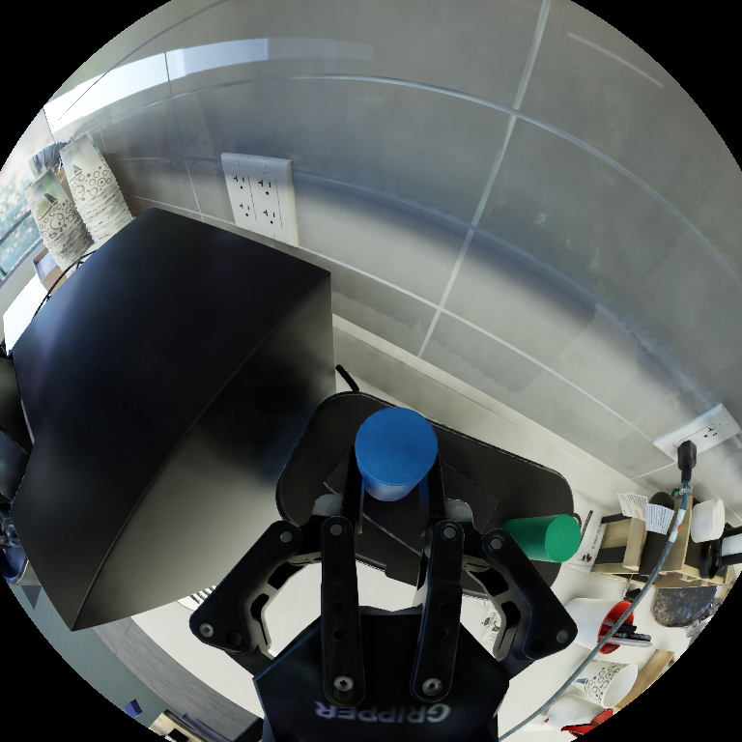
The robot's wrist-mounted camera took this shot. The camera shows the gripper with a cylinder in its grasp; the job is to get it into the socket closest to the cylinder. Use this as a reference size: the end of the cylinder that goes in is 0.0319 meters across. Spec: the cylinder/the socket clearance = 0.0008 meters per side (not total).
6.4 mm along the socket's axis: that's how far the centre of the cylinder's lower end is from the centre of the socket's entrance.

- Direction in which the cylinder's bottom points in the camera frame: [0.01, 0.51, 0.86]
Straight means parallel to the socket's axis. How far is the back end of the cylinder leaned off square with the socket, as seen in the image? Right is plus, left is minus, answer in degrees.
-5°
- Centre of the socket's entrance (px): [383, 475]
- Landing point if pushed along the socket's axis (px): [387, 476]
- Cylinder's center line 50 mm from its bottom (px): [394, 453]
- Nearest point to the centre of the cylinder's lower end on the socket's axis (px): [384, 473]
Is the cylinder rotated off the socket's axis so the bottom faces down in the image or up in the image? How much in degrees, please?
Down, 2°
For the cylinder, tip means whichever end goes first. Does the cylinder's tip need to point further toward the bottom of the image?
No
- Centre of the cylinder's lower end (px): [388, 474]
